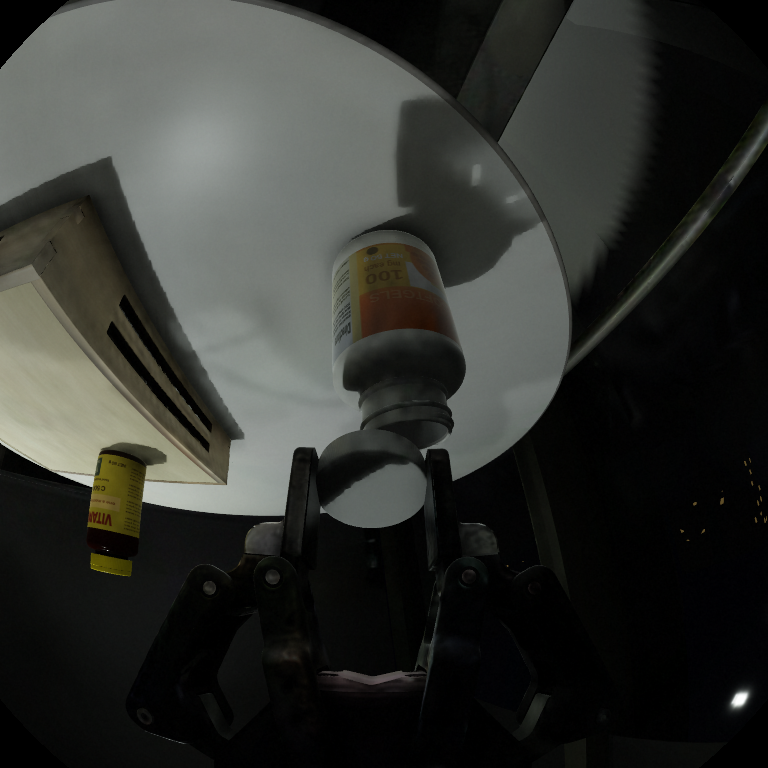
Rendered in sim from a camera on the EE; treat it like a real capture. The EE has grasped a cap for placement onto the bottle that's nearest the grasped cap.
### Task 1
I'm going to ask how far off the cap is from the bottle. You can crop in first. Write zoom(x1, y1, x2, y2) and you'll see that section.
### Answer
zoom(200, 280, 500, 580)
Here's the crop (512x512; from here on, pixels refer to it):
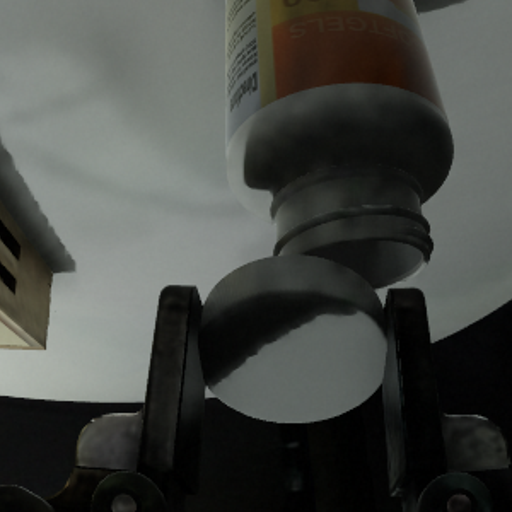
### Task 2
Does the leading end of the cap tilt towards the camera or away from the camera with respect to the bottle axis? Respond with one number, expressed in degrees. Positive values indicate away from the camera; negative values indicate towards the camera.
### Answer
31
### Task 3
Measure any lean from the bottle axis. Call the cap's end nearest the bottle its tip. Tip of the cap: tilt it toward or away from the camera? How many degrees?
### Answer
Toward, 31°
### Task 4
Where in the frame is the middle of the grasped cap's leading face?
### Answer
x=292, y=328
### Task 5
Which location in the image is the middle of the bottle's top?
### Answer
x=355, y=270
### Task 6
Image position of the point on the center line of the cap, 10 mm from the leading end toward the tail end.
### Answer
x=293, y=361
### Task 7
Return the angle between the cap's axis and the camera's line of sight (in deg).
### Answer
43 deg
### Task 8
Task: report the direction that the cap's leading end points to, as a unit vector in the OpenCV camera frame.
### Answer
[-0.03, -0.47, 0.88]
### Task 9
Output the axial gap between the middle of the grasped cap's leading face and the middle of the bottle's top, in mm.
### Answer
12.6 mm
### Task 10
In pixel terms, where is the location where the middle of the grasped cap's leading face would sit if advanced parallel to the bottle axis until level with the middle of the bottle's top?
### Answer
x=288, y=275
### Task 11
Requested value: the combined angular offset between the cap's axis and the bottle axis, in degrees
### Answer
31 deg
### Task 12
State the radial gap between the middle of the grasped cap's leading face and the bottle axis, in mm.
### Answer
15.3 mm
